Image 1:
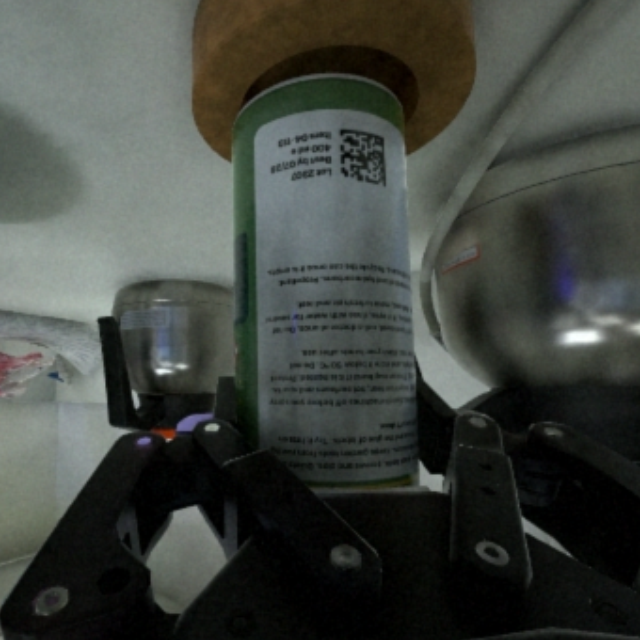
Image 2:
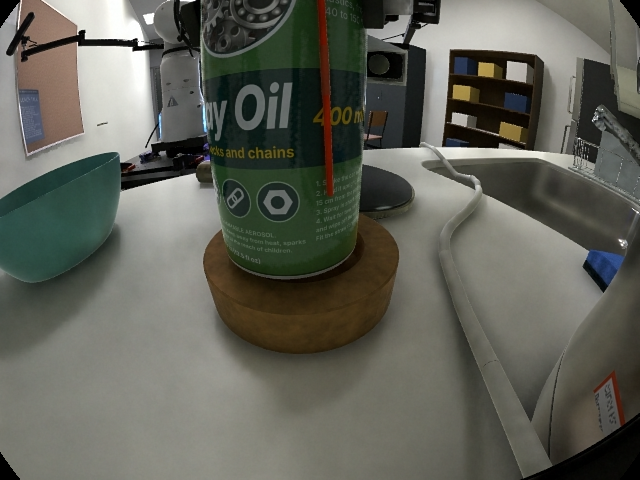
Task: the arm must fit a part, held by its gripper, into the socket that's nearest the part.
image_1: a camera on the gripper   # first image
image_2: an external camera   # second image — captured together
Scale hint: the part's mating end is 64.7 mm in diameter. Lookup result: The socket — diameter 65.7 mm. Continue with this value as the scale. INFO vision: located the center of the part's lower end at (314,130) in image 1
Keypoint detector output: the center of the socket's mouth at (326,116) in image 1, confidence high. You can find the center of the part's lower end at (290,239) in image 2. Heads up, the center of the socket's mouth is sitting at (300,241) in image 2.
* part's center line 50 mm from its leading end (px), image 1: (318,256)
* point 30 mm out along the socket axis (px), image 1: (328,192)
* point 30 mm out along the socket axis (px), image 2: (298,186)
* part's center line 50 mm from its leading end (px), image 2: (285,138)
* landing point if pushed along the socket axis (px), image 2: (291,244)
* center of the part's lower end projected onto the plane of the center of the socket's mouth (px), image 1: (314,122)

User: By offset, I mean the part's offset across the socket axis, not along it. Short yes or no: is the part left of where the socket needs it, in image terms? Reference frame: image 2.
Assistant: Yes

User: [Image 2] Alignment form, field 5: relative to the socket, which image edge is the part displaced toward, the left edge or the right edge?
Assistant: Left edge

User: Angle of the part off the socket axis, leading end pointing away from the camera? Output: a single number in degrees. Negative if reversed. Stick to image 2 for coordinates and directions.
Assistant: 1

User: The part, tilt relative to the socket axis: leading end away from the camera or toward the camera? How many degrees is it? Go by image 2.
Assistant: away, 1°

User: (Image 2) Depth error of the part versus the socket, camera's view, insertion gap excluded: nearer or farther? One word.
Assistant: nearer

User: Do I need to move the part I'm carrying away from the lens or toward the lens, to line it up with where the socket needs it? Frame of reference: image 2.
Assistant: I need to move it away from the lens.

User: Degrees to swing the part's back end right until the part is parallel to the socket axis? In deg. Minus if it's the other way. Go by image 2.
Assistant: 0

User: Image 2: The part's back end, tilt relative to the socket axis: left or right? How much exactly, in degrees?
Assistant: 0°
